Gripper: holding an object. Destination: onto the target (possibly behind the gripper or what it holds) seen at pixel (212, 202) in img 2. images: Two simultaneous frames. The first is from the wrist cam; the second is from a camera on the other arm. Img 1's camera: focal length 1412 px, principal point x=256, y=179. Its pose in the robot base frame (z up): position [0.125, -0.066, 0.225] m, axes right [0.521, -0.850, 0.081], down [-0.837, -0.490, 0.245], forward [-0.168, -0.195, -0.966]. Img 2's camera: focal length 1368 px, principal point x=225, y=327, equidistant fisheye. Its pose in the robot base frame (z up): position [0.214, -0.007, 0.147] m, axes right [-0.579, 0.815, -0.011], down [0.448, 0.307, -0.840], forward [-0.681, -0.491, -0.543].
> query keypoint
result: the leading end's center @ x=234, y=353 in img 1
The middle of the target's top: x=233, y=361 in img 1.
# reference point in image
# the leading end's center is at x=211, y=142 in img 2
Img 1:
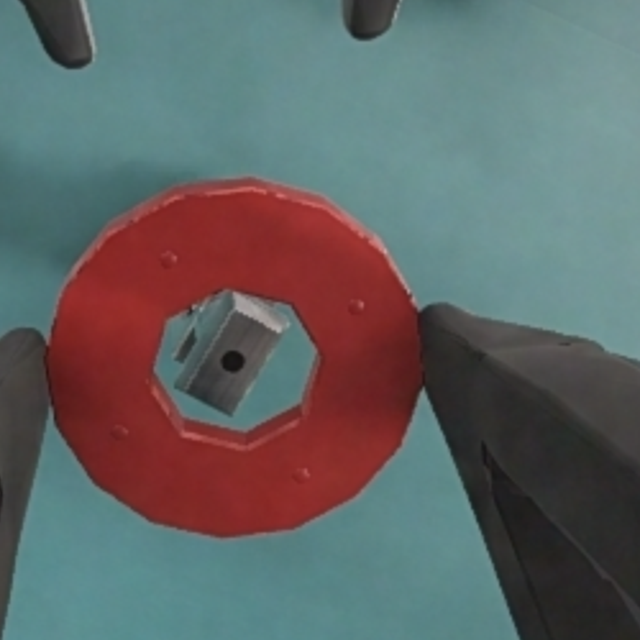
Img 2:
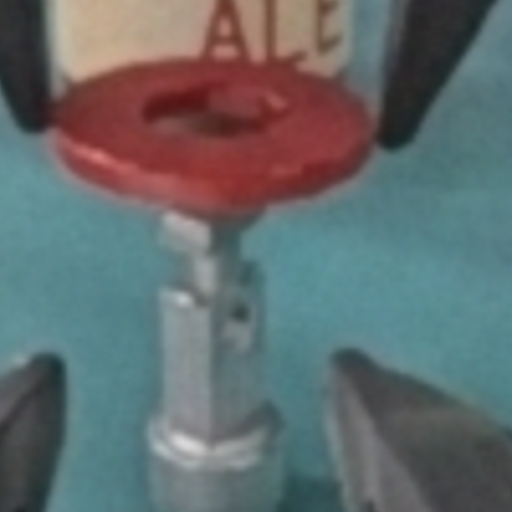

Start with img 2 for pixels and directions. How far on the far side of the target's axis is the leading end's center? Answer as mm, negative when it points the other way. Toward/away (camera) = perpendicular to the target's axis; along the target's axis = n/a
-5.9
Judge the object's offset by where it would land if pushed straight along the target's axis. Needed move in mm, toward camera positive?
-5.9 mm
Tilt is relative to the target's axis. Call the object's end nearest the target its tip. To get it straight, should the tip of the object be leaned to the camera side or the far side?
Lean it 2° to the far side.
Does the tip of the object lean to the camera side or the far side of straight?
It leans to the camera side, by 2°.
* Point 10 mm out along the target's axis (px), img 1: x=238, y=392
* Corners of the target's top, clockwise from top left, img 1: x=234, y=304, x=286, y=332, x=231, y=417, x=180, y=390
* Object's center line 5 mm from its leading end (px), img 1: x=236, y=371
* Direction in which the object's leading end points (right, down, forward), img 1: [-0.05, -0.28, 0.96]
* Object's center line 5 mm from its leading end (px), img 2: x=212, y=107
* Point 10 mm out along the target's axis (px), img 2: x=211, y=139
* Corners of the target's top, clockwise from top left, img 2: x=162, y=213, x=217, y=178, x=260, y=191, x=206, y=228
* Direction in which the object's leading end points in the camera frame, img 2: [-0.02, 0.86, 0.51]
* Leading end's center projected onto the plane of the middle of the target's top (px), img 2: x=213, y=222
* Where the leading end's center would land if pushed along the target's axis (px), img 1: x=228, y=318
